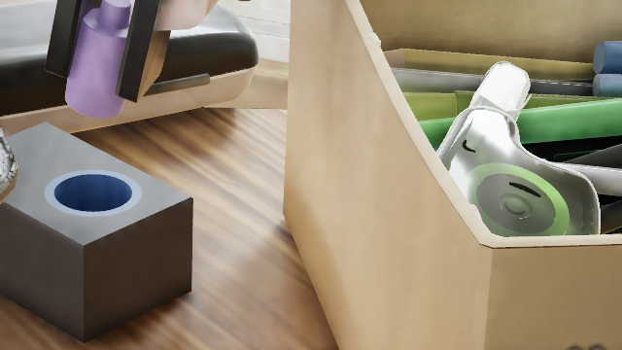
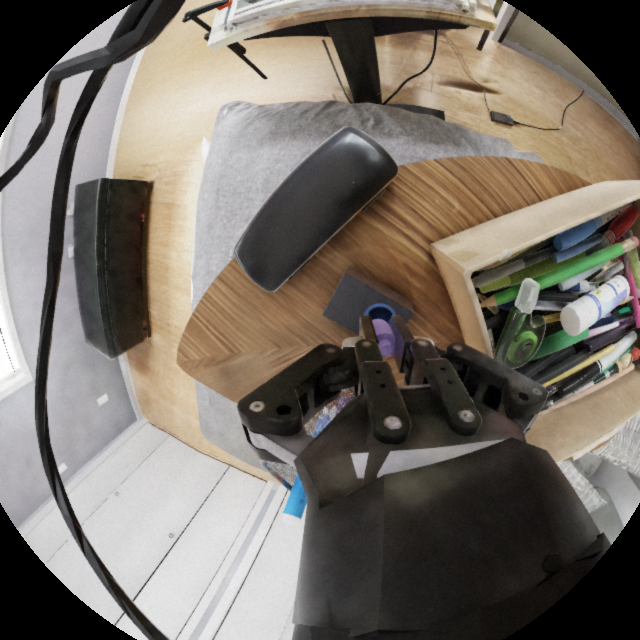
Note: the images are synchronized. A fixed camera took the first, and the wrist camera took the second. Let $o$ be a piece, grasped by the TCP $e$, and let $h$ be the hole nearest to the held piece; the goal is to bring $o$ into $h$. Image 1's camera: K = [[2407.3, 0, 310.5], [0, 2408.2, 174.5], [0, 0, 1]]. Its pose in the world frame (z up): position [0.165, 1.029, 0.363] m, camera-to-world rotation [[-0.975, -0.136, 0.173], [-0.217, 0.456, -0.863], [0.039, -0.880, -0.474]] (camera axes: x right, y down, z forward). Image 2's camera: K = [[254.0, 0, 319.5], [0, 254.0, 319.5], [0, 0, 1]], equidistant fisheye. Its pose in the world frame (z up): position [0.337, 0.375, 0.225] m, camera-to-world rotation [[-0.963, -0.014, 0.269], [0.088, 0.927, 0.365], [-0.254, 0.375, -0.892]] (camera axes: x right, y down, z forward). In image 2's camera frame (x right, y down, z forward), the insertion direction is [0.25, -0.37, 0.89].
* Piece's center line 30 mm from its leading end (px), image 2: (384, 348)
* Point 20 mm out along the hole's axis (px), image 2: (378, 329)
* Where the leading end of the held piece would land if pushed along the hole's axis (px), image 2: (379, 315)
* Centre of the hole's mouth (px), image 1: (93, 192)
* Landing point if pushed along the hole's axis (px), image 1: (94, 187)
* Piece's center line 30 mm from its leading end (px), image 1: (114, 10)
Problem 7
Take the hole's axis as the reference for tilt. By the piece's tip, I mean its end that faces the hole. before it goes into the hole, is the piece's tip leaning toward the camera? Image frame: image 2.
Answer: no
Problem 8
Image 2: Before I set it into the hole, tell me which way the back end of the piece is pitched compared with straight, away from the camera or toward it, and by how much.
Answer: Toward the camera by 2°
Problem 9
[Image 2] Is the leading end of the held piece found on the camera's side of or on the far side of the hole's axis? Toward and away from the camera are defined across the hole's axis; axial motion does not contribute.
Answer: Camera's side
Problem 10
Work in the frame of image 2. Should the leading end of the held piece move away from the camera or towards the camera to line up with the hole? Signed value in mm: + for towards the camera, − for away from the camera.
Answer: -3.1
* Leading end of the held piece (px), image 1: (93, 103)
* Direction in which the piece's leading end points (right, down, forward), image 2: [0.06, -0.36, 0.93]
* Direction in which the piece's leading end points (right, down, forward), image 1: [-0.24, 0.84, 0.49]
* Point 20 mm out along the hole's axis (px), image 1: (92, 130)
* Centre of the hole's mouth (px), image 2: (379, 319)
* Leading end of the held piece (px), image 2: (377, 329)
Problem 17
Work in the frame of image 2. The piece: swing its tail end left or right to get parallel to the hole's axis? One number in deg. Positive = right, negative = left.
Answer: -12
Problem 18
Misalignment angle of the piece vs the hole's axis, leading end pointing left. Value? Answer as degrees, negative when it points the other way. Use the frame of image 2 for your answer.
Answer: 12
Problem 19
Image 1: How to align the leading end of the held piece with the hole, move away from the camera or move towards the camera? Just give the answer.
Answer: Towards
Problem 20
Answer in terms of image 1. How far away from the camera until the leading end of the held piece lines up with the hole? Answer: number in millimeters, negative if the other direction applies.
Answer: -3.3
